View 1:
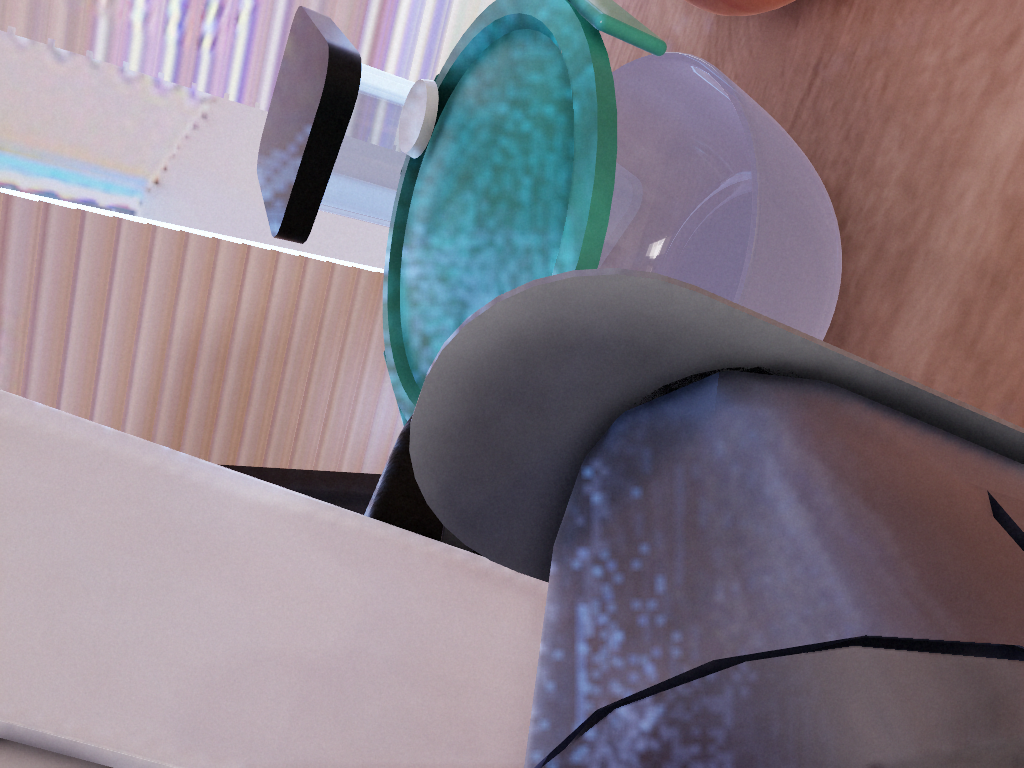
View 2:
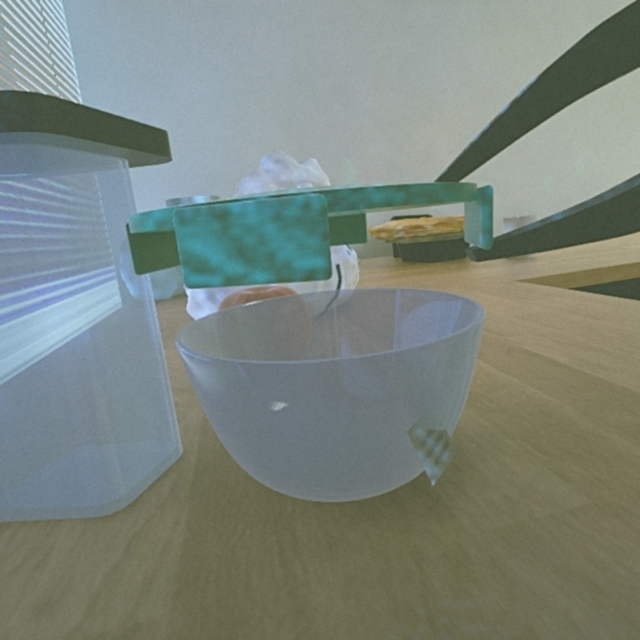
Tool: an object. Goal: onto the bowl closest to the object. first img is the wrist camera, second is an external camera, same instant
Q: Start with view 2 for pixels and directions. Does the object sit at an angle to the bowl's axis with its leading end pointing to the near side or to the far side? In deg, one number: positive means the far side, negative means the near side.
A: 1
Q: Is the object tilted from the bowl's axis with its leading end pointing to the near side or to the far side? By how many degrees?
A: Far side, 1°
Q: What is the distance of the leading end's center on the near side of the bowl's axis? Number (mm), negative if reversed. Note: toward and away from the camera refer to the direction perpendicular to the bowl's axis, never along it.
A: 1.9
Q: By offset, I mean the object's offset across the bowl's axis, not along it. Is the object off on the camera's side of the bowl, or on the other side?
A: the camera's side
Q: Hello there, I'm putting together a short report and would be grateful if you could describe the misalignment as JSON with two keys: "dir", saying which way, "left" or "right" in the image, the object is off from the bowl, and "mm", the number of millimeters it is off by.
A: {"dir": "left", "mm": 6.3}
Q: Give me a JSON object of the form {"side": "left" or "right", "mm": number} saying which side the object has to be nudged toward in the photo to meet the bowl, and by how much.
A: {"side": "right", "mm": 6.3}
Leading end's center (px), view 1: (525, 239)
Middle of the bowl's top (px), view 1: (599, 257)
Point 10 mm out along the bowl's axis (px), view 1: (576, 251)
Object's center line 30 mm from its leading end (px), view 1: (445, 219)
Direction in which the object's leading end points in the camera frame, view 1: [0.86, 0.11, 0.50]
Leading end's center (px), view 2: (308, 258)
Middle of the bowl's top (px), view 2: (327, 313)
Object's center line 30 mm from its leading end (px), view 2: (302, 189)
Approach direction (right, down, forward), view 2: [0.10, 0.97, 0.23]
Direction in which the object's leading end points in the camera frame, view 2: [0.09, 0.97, 0.24]
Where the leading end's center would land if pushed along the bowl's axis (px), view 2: (314, 315)
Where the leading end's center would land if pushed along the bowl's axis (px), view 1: (589, 256)
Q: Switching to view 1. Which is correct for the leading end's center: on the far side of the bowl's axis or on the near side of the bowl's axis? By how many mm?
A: Far side, 6.6 mm
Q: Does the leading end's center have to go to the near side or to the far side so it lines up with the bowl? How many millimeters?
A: Near side, 6.6 mm
